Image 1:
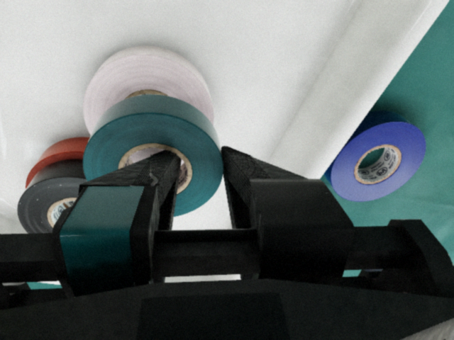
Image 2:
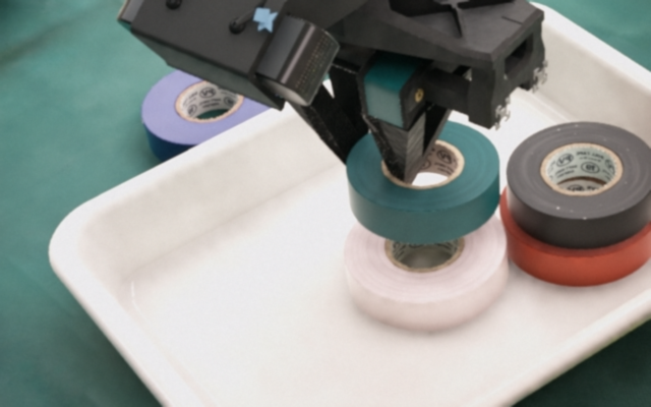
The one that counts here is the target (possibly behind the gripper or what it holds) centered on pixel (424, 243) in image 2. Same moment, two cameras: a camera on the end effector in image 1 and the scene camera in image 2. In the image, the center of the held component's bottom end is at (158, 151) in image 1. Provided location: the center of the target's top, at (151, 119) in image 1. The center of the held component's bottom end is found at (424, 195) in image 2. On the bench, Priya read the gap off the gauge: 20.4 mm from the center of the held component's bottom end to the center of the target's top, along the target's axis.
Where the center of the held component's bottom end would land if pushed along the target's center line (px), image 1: (160, 134)
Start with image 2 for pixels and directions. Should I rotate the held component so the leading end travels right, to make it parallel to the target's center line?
Yes
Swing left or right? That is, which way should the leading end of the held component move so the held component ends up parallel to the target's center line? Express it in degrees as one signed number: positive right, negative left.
3
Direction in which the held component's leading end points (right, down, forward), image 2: [0.08, 0.78, 0.62]
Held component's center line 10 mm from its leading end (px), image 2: (423, 178)
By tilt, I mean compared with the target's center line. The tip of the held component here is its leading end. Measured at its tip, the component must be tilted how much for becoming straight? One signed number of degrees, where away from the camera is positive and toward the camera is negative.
+3°
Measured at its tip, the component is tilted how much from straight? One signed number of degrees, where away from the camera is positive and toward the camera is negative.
-3°
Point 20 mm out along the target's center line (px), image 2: (420, 212)
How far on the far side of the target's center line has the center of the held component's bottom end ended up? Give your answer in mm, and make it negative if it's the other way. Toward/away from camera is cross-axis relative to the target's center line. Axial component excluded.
10.7
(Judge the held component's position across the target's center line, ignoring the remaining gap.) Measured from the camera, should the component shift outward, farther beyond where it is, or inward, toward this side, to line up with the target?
Inward
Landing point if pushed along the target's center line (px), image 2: (427, 227)
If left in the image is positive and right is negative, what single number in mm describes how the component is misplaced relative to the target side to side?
-2.5 mm
